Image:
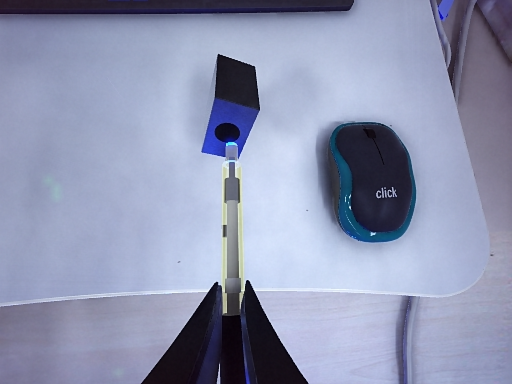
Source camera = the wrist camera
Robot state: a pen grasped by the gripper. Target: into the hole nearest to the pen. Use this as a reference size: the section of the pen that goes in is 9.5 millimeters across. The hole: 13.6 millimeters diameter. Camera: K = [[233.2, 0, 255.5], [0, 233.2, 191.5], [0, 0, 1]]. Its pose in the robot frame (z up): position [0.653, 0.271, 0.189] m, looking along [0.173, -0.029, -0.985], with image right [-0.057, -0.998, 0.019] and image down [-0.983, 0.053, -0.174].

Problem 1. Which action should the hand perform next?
Swing the pen's rear end 14.0° toward the camera, pivoting on its leading end. Move the pen 0.23 cm left. Then push it straight in.

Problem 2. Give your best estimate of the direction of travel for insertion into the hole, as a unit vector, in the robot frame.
[0.91, 0.00, -0.42]

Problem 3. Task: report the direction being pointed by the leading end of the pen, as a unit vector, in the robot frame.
[0.98, -0.01, -0.19]

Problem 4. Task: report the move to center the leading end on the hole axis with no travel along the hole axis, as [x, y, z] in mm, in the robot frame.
[0.5, 2.2, 1.0]

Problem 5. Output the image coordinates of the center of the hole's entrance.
[227, 133]

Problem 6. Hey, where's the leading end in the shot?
[231, 145]

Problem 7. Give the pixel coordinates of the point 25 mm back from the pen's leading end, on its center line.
[232, 190]

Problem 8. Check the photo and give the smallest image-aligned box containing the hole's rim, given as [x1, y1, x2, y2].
[214, 122, 240, 142]

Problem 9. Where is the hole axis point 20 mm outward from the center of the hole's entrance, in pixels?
[226, 160]

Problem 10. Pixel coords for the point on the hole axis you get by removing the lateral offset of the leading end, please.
[227, 144]

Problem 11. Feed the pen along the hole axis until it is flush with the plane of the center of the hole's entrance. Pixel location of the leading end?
[231, 134]

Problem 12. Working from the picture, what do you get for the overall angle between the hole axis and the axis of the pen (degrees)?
14.0
